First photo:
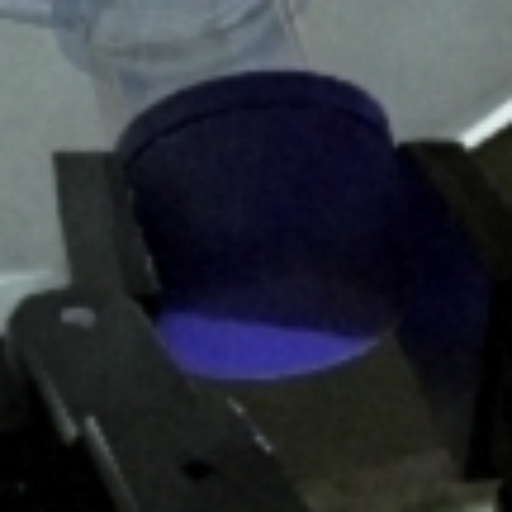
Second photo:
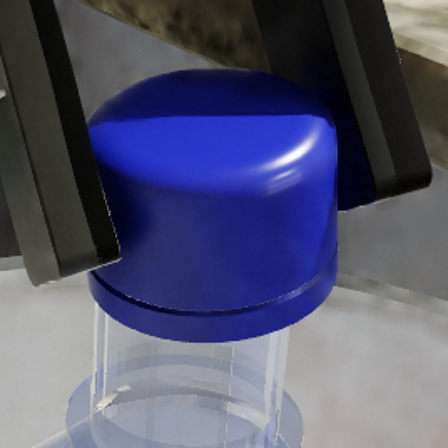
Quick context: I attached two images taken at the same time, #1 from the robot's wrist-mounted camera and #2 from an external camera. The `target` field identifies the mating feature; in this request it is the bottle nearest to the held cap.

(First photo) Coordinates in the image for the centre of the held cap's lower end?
(251, 152)
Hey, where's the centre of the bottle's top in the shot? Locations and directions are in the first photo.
(223, 138)
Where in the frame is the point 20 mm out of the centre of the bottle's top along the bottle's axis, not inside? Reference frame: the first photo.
(267, 289)
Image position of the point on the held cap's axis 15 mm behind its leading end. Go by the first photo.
(269, 269)
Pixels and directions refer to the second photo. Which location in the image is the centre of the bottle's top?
(192, 291)
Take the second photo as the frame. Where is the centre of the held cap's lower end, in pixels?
(210, 268)
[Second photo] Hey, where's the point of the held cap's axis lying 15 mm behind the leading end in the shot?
(206, 167)
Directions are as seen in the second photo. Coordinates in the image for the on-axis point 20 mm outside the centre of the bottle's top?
(201, 149)
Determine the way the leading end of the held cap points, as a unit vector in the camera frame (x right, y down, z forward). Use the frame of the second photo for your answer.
[0.12, 0.81, 0.58]
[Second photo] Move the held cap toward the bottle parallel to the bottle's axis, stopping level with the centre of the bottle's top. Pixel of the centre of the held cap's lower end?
(209, 286)
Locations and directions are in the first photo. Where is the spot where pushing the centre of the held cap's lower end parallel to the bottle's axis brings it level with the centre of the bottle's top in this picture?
(246, 132)
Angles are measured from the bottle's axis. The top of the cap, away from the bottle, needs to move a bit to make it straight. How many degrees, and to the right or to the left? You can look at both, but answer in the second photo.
5° to the right
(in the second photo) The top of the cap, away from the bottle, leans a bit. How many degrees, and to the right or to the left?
5° to the left
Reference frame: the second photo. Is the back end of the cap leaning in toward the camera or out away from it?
toward
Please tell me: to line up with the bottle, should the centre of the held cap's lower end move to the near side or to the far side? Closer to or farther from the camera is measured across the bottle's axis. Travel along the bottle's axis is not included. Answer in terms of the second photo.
near side
